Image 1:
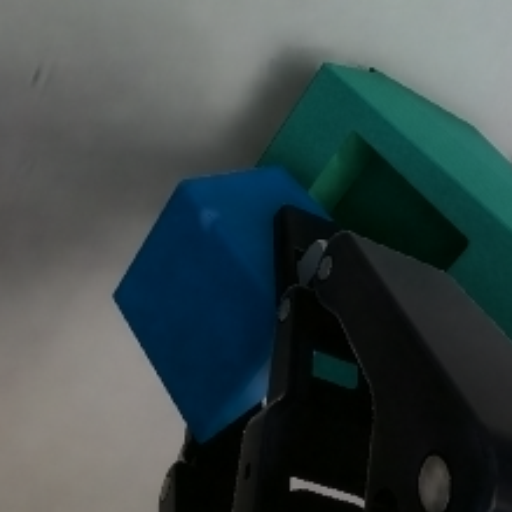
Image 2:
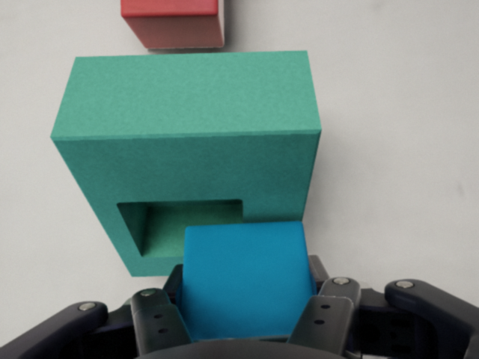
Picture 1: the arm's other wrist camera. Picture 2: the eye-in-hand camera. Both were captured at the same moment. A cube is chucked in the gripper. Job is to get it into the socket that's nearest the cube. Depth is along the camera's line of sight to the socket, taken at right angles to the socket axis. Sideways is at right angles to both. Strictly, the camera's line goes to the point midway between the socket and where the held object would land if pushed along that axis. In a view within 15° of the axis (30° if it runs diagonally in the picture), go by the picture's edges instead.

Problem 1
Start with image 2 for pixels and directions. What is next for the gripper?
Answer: Tilt the cube's back end 3.6 deg away from the camera, pivoting on its leading end. Move the cube 27 mm left and 11 mm toward the camera. Then push it straight in.
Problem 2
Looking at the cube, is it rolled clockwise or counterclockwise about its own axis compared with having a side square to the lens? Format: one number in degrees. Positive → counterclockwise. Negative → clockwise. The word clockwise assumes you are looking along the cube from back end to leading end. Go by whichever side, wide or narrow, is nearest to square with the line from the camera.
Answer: -0.4
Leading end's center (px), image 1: (290, 263)
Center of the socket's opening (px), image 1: (362, 237)
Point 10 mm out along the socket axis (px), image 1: (346, 242)
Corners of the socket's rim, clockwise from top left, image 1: (352, 128), (471, 242), (373, 356), (277, 233)
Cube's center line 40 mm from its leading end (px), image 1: (211, 297)
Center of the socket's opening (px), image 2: (186, 231)
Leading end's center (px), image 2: (244, 251)
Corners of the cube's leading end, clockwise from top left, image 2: (184, 224), (302, 218), (294, 273), (197, 277)
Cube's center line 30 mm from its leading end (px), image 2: (248, 314)
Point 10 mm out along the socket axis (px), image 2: (185, 252)
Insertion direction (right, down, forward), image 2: [-0.02, -0.81, 0.58]
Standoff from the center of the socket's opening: 4 mm
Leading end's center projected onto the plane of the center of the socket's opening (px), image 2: (244, 243)
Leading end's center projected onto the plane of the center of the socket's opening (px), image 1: (298, 261)
